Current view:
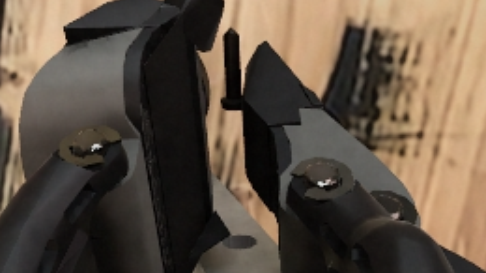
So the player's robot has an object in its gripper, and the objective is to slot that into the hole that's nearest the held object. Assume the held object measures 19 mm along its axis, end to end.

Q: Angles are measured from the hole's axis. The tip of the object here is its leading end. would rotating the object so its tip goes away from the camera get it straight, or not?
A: no
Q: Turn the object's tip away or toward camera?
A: toward
